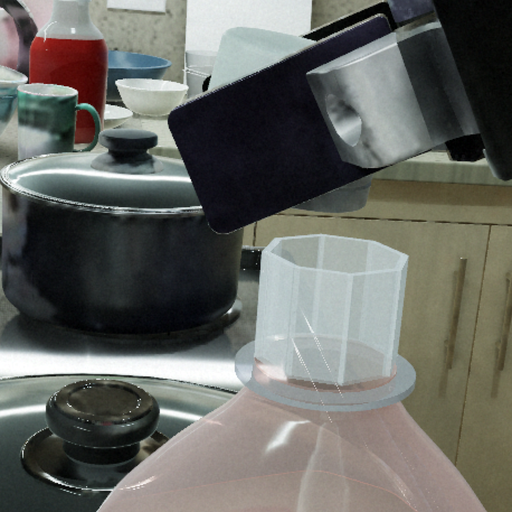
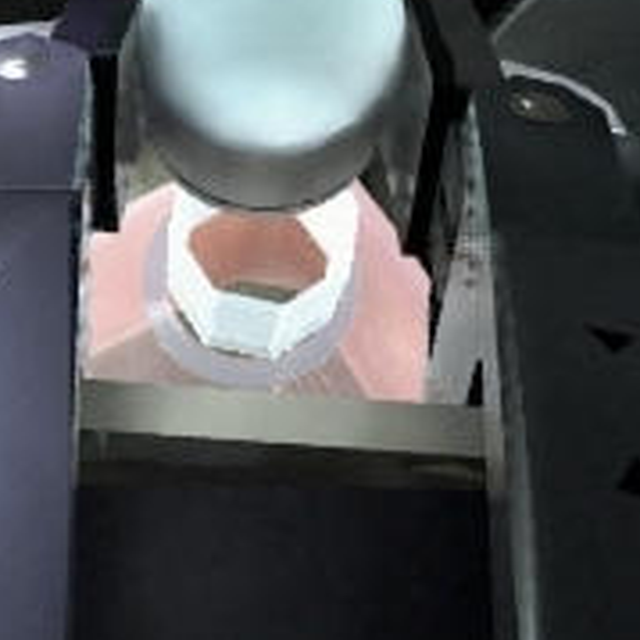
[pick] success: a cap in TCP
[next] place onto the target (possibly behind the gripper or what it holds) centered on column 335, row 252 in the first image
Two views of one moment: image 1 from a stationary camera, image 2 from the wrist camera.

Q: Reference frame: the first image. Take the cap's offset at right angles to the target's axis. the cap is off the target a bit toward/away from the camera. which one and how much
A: toward, 1.1 mm

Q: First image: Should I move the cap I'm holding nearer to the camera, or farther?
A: I should move it farther.

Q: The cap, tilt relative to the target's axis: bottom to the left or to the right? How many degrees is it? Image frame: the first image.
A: left, 10 degrees

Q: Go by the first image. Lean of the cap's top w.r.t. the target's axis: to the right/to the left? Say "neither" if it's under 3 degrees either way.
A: right

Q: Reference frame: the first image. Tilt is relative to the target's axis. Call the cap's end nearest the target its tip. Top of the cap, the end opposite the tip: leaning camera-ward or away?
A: Camera-ward
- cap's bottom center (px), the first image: (277, 182)
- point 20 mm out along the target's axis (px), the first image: (347, 140)
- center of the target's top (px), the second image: (265, 217)
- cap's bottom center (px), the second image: (264, 101)
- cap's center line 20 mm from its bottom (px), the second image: (272, 37)
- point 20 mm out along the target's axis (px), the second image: (279, 149)
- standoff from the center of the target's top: 11.9 mm
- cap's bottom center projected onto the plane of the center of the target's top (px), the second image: (257, 143)
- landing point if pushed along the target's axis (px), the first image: (271, 248)
